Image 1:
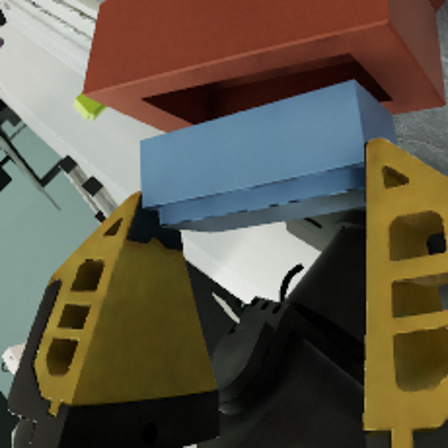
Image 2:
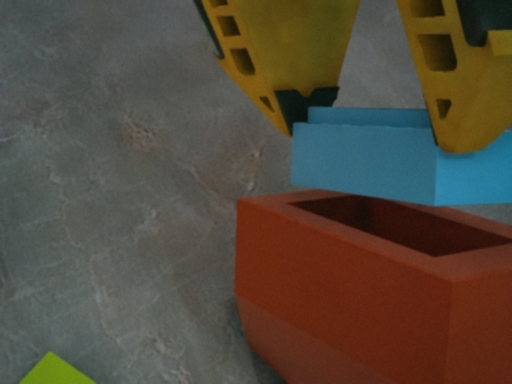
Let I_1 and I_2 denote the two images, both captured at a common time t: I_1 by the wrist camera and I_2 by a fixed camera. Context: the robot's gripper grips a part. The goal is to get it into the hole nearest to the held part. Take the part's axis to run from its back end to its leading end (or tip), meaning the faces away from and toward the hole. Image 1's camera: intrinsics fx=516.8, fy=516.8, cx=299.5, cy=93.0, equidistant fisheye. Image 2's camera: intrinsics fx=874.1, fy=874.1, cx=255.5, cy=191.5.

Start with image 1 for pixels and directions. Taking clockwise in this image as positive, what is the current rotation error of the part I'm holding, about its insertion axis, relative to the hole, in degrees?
+1.7°
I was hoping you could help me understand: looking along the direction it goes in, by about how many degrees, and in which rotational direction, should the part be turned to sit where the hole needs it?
1.7° counterclockwise
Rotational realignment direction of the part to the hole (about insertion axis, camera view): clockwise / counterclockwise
counterclockwise
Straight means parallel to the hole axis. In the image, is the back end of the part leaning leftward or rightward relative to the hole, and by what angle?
Rightward, 7.3°
